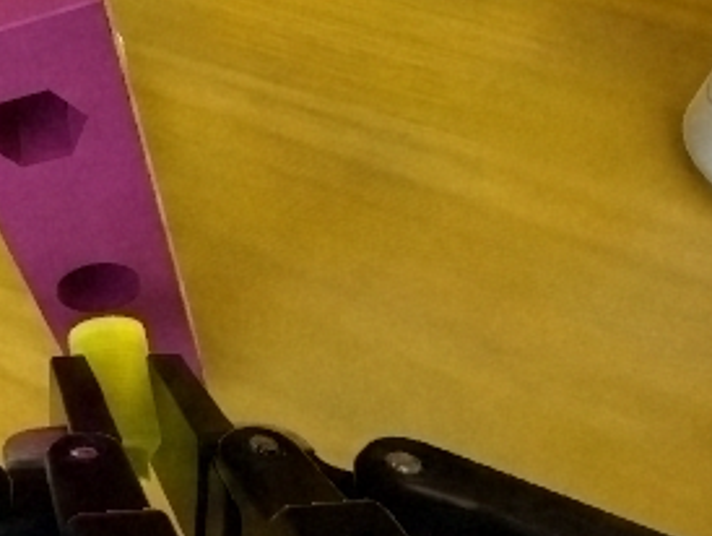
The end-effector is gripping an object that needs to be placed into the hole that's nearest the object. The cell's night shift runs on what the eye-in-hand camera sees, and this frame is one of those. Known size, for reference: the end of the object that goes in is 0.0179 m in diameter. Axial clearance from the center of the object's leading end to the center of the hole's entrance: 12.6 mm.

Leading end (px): (106, 333)
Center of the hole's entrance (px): (98, 288)
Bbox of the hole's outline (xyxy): [55, 262, 141, 312]
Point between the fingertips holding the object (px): (112, 400)
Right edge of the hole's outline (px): (142, 283)
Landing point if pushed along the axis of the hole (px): (99, 284)

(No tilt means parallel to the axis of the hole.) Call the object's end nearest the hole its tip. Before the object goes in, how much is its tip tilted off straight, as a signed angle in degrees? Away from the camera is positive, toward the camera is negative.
-6°
